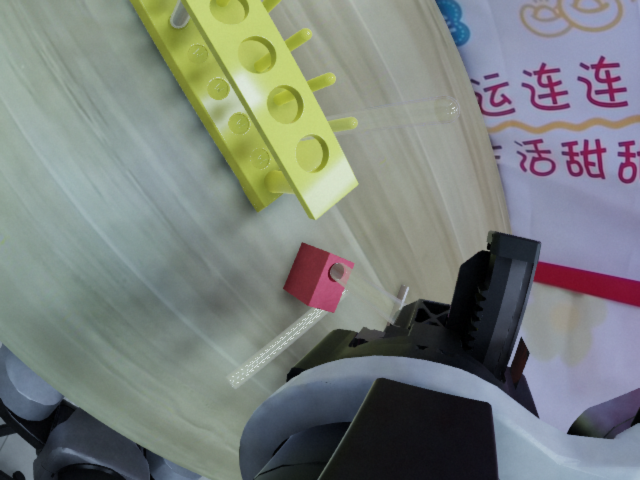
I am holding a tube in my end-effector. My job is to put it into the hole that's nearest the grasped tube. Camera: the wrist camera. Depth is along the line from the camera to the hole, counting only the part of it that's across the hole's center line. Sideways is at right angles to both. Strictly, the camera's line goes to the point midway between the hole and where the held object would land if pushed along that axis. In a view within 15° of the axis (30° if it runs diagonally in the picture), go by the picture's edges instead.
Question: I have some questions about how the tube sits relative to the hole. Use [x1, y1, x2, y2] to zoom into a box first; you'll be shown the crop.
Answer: [320, 240, 420, 340]
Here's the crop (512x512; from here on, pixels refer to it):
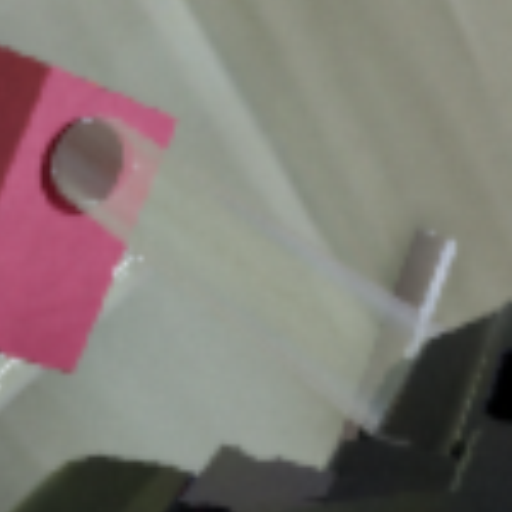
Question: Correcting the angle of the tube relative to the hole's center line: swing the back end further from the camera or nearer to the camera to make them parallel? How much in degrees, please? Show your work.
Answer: If it were straight, the tube would be seen about 40° from end-on
It's seen about 26° from end-on
Its back end leans 40 - 26 = 14° nearer to the camera, so its leading end points further from the camera
Answer: 14° further
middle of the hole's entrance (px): (82, 166)
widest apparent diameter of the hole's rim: 102 px
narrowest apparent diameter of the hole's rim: 78 px
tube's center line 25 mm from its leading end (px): (158, 205)
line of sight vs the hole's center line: 39°
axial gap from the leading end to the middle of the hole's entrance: 3.1 mm
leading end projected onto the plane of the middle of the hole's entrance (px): (84, 155)
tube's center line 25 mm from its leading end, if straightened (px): (195, 204)
